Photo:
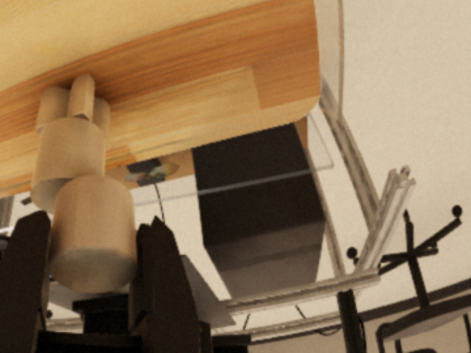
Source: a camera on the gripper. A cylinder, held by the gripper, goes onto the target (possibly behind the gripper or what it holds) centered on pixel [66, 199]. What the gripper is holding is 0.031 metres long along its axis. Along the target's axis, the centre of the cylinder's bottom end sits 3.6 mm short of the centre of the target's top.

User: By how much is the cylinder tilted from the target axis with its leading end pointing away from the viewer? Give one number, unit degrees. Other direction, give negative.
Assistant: +11

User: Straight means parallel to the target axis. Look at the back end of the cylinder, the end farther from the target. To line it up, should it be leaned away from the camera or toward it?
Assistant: Away

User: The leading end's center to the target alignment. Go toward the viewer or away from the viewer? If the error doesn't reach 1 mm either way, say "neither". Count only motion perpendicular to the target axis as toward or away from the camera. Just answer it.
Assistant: away

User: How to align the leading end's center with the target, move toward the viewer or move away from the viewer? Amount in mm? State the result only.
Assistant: 5 mm away
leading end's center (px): [94, 202]
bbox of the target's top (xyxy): [29, 177, 103, 217]
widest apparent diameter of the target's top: 74 px
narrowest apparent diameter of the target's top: 40 px
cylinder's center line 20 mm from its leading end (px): [93, 245]
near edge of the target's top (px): [66, 177]
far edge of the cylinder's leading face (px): [91, 226]
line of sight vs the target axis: 58°
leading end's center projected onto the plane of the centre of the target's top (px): [95, 194]
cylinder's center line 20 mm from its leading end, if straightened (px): [92, 251]
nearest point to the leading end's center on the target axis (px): [65, 207]
